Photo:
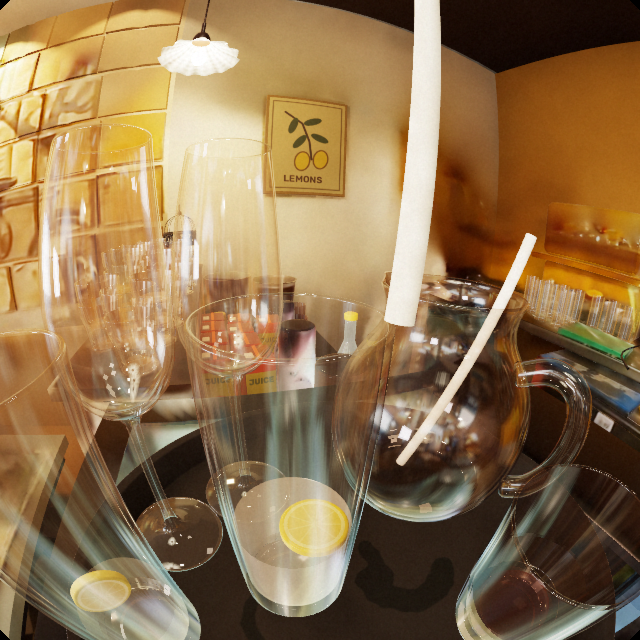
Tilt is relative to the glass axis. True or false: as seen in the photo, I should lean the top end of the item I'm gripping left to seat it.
True
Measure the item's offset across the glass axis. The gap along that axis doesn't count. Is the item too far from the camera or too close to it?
Too close to the camera, by 7.8 mm.
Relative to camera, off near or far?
Near
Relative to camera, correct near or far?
Far
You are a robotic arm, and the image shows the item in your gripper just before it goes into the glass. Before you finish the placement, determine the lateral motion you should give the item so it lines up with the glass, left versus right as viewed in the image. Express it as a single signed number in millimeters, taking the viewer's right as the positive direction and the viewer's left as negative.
-29.8 mm
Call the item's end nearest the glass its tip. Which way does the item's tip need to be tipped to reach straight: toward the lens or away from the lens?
Away from the lens, by 7°.
